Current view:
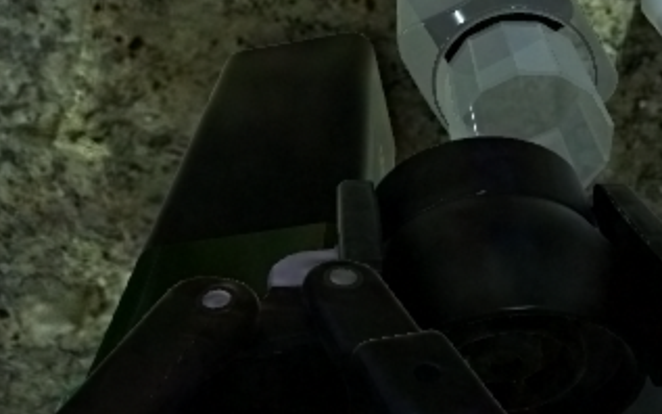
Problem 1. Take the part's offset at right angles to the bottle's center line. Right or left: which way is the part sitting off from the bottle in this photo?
left

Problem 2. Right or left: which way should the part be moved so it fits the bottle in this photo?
right

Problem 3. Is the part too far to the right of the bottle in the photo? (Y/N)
N

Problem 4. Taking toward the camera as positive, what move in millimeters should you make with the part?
-8.2 mm

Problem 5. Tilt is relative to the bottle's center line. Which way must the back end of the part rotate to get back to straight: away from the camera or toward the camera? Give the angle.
Toward the camera, 14°

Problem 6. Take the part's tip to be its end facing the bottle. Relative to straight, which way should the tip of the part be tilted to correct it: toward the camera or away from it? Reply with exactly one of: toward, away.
away

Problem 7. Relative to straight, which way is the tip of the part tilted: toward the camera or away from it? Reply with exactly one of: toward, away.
toward
